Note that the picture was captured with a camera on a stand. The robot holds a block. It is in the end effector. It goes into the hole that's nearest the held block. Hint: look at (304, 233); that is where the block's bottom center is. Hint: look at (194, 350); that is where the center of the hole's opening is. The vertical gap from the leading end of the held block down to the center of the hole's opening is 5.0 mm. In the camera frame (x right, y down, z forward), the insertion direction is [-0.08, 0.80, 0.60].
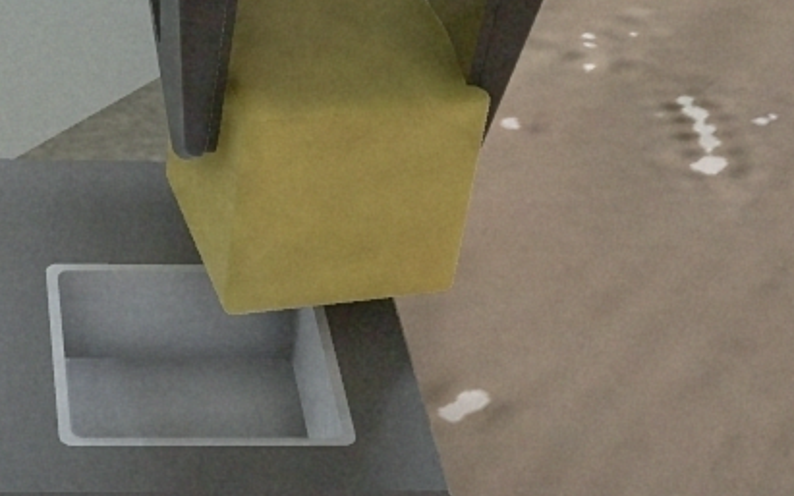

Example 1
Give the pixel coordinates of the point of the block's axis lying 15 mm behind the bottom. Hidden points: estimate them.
(321, 118)
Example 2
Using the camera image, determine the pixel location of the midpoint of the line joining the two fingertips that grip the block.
(335, 157)
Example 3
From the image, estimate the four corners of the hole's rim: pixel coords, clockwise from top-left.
(56, 270), (304, 272), (344, 437), (71, 437)
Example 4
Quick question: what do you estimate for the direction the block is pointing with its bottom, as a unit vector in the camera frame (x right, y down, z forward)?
[-0.07, 0.78, 0.62]
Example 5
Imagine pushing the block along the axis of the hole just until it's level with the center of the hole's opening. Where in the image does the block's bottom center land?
(299, 270)
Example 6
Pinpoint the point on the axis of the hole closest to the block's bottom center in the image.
(199, 312)
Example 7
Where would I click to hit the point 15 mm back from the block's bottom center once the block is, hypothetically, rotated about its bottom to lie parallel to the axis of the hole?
(322, 116)
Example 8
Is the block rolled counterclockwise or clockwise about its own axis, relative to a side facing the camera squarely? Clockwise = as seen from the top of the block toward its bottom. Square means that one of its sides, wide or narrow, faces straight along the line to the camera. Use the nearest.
Counterclockwise
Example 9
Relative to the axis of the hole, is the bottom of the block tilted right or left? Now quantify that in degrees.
0 degrees
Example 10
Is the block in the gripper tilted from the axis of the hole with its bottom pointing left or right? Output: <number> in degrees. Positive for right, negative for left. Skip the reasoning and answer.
0
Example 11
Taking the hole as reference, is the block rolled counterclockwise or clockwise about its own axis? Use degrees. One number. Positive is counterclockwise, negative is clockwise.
9
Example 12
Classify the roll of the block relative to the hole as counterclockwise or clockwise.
Counterclockwise
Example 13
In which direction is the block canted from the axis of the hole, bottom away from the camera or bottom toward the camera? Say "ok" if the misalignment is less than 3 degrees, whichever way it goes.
ok
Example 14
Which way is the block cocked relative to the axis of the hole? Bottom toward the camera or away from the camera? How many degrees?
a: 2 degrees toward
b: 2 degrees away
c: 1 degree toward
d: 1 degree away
b
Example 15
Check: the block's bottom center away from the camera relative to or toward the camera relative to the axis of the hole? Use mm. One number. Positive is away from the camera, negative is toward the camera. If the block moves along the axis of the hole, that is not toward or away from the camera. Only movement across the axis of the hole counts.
16.0
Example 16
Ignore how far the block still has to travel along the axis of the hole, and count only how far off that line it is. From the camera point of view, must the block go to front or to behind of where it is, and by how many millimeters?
To front, 16.0 mm
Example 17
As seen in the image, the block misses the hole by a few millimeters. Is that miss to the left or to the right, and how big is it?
To the right, 9.8 mm
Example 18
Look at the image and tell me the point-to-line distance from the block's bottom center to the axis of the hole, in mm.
18.8
